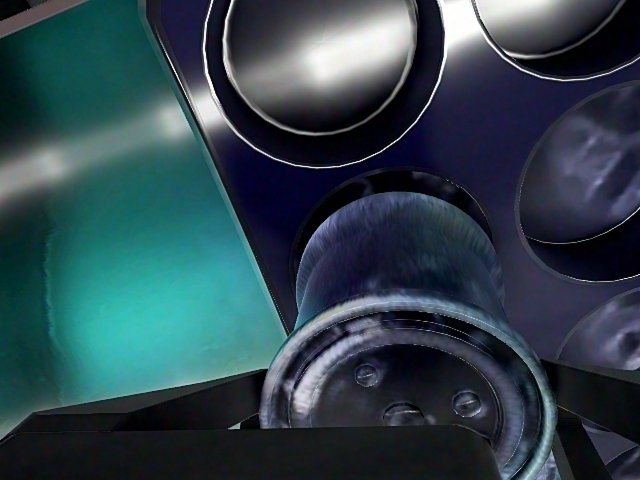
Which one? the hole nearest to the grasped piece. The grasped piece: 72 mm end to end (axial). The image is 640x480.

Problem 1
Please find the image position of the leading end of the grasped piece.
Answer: (397, 282)

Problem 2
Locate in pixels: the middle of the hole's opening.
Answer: (393, 265)

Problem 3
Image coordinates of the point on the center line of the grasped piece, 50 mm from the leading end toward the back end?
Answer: (401, 371)

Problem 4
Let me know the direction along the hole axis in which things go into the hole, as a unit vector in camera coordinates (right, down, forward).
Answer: [-0.03, -0.41, 0.91]

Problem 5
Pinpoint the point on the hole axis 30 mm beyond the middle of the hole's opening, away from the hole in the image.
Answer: (408, 307)

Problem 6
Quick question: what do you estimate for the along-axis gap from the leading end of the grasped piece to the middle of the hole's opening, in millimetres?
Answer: 7.0 mm

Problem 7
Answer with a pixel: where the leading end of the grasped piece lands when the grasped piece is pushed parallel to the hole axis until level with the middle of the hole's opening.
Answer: (394, 273)

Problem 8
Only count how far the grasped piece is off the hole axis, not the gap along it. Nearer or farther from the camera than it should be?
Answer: farther

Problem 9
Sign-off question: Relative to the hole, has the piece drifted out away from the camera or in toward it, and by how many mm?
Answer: Out away from the camera, 3.5 mm

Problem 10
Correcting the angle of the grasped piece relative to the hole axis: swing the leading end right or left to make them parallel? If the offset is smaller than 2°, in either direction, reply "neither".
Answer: Left
